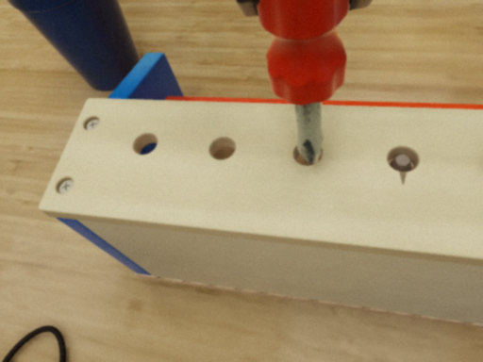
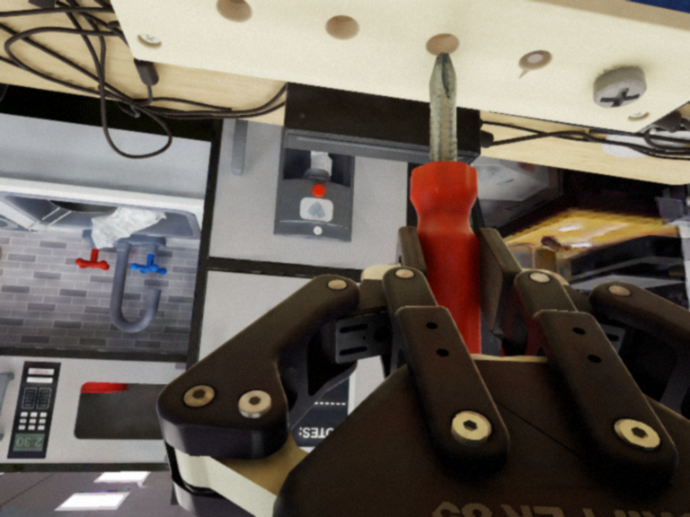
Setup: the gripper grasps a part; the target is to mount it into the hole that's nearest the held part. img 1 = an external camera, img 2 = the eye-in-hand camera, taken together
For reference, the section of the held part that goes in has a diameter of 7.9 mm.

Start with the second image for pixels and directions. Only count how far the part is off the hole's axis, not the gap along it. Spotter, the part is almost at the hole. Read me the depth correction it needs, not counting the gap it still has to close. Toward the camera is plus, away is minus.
+4.7 mm
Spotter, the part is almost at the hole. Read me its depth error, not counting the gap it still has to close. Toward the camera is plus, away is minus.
-4.7 mm
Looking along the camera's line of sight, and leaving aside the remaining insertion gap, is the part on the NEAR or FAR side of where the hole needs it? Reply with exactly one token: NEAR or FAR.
FAR
